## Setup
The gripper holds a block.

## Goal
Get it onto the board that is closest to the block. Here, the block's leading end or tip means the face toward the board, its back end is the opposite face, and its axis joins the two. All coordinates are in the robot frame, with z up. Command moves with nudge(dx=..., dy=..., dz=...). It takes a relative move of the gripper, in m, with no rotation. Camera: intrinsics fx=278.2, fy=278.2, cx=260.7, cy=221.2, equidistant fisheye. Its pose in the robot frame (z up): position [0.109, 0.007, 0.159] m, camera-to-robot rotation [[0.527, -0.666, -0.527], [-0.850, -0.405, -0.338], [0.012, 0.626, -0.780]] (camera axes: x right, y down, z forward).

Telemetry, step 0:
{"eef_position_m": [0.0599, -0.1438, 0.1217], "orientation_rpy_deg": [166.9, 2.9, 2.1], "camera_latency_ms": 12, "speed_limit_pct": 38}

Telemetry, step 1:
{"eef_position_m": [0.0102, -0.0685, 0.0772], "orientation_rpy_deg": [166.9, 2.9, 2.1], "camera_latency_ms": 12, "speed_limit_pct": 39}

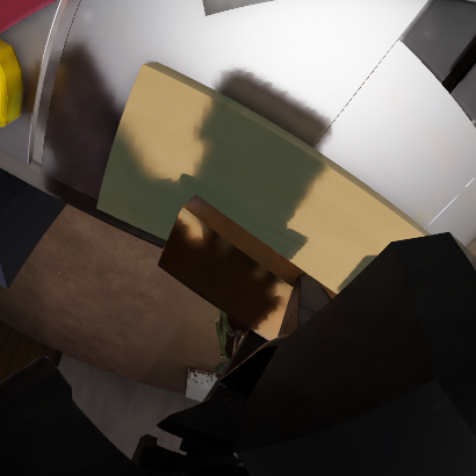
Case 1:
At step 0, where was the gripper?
[0.0599, -0.1438, 0.1217]

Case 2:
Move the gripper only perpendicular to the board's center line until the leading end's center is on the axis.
nudge(dx=0.0113, dy=-0.0241, dz=0.0000)

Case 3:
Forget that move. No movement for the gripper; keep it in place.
nudge(dx=0.0000, dy=0.0000, dz=0.0000)
